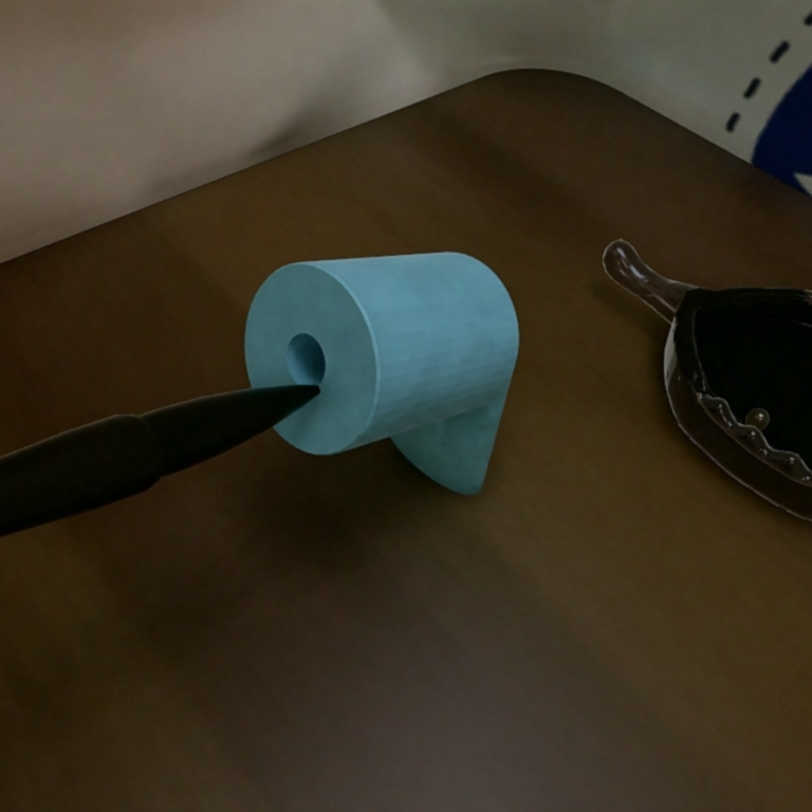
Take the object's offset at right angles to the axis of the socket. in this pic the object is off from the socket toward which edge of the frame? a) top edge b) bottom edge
b
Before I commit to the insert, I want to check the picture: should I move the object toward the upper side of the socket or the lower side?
Move it toward the upper side in the picture.
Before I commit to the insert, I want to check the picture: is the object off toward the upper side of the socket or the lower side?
It's off toward the lower side in the picture.
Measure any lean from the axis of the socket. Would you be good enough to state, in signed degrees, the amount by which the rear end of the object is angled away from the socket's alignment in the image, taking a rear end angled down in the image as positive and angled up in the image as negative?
+4°
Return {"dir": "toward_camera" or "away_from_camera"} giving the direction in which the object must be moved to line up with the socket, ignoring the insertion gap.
{"dir": "away_from_camera"}
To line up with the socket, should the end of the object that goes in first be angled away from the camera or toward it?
toward
